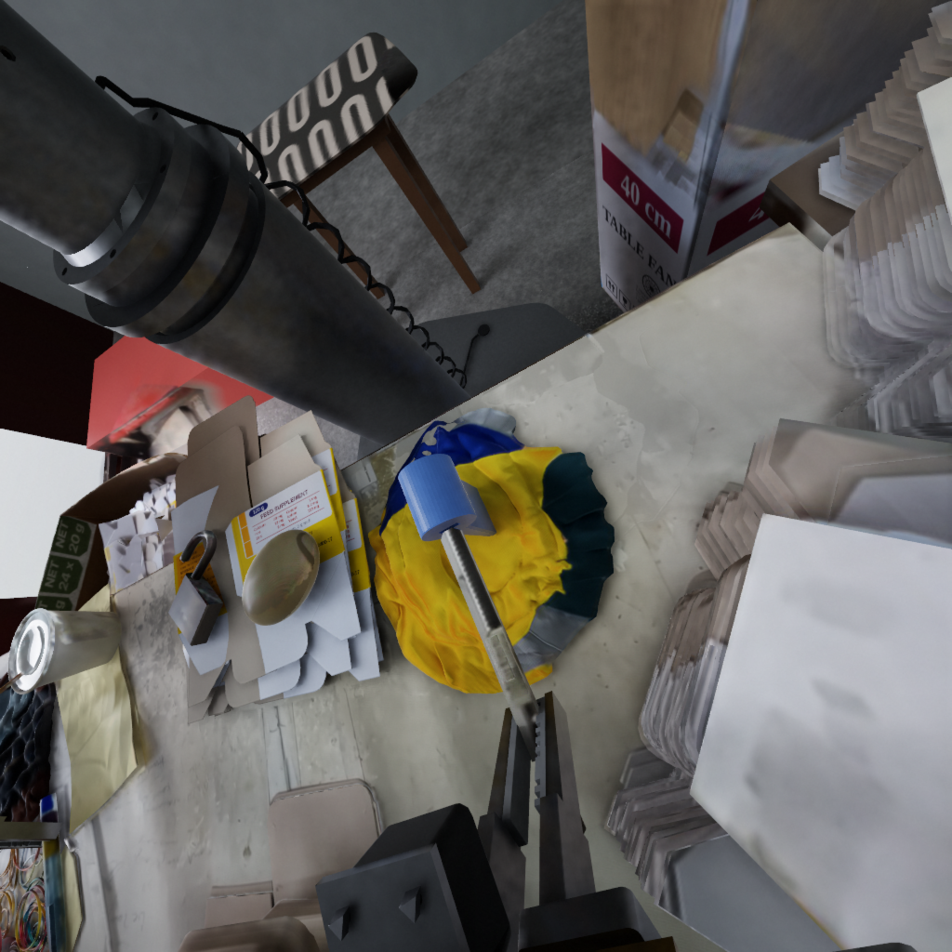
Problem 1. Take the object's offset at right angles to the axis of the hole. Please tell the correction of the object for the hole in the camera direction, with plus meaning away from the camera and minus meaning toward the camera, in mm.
+8 mm
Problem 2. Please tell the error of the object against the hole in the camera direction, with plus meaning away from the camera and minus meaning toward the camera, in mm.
-8 mm
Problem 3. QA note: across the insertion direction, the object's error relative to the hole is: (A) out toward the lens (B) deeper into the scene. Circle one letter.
A
